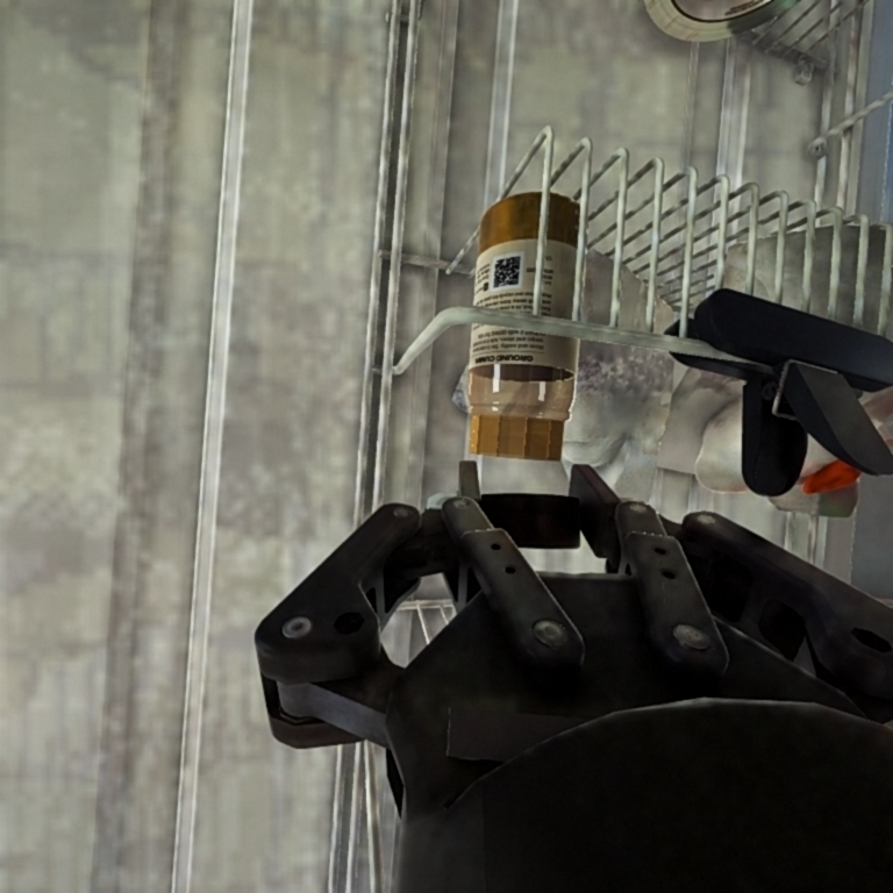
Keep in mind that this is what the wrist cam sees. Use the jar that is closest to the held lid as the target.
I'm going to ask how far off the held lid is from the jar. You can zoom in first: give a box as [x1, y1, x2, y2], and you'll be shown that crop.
[400, 340, 640, 580]
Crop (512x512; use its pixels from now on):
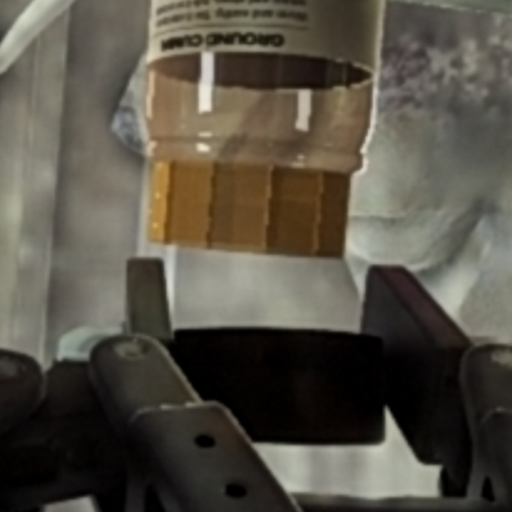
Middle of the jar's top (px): (245, 249)
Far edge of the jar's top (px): (246, 245)
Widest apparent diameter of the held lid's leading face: 229 px
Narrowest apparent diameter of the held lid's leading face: 20 px
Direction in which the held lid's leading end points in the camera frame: [0.04, -0.98, 0.21]
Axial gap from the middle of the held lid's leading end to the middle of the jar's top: 17.3 mm
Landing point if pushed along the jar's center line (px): (272, 251)

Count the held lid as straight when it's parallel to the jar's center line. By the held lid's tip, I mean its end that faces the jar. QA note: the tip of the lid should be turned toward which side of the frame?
Right

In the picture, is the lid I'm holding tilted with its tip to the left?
Yes

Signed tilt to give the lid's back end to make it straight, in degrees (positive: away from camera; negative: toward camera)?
+13°

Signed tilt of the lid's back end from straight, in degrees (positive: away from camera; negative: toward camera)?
-13°
